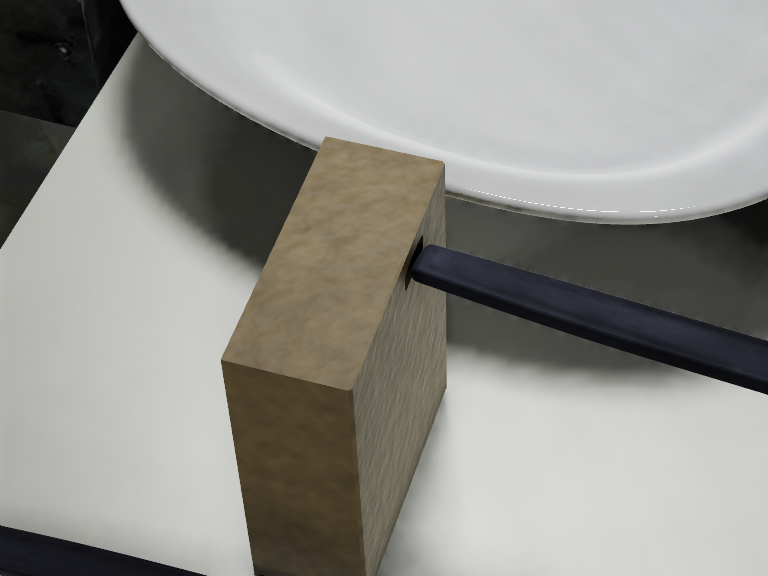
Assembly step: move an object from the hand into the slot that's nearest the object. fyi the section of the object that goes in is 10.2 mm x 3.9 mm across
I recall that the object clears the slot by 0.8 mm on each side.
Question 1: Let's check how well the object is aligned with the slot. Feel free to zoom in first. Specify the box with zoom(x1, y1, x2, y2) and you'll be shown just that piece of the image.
zoom(370, 130, 620, 380)
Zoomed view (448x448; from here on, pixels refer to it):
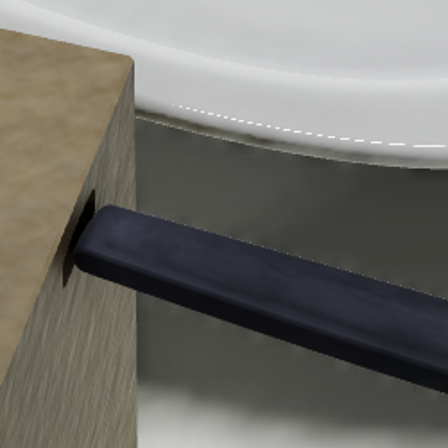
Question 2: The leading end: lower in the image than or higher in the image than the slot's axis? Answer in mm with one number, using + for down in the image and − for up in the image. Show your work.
Leading end at (84, 232), slot at (78, 236)
Gap along the axis ≈ 0.6 mm
Pushed straight in, it lands at (79, 231)
Its miss has a component of 4.8 px up in the image
Scale that way ≈ 9.16 px/mm
Offset = 4.8 / 9.16 = 0.5 mm
Answer: -0.5
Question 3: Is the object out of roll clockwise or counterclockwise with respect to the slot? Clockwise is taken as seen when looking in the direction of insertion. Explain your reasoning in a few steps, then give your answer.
Across its leading end, its midline runs from (82, 245) to (85, 219)
Matched to the slot, that would run from (84, 243) to (84, 221)
So it's rolled about 10° clockwise
Answer: Clockwise
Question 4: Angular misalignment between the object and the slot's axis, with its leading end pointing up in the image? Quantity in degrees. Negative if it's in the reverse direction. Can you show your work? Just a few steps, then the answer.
Leading end at (84, 232)
30 mm back along its center line: (345, 312)
If it were straight, that would be at (351, 293)
The difference has a component of 20.5 px down in the image
At about 9.34 px/mm, that's 20.5 / 9.34 = 2.2 mm
Its back end leans asin(2.2 / 30) = 4° that way, so its leading end points up in the image
Answer: +4
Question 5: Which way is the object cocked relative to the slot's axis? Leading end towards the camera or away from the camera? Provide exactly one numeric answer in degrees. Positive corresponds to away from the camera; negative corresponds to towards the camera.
+1
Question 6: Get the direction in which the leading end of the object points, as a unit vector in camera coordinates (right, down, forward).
[-0.93, -0.29, 0.24]
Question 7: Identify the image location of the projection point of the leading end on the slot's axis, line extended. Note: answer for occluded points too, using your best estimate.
(83, 237)
